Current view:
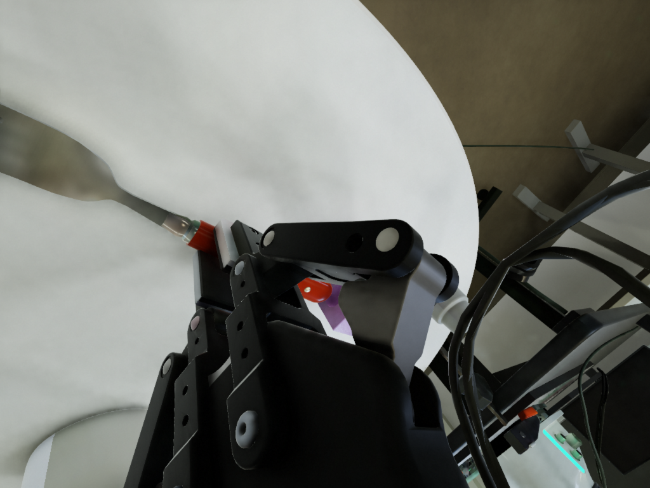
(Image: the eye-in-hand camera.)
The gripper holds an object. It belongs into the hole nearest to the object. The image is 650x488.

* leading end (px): (328, 295)
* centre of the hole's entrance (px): (337, 294)
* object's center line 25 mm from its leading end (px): (299, 281)
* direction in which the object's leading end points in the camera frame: [0.71, 0.42, 0.56]
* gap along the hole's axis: 2.4 mm
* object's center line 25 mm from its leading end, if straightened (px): (303, 284)
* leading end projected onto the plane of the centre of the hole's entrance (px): (330, 295)
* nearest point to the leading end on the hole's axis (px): (335, 293)
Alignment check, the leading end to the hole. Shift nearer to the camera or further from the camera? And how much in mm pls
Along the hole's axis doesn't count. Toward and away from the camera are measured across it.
nearer, 4.3 mm
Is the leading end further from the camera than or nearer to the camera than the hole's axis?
further
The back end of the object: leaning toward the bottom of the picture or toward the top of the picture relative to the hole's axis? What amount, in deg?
up, 1°
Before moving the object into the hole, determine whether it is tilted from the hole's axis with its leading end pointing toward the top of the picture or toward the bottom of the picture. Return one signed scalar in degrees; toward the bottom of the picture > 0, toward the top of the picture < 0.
1
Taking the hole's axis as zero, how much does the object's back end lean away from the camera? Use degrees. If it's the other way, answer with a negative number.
11
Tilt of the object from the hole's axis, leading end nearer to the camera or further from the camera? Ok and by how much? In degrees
nearer, 11°
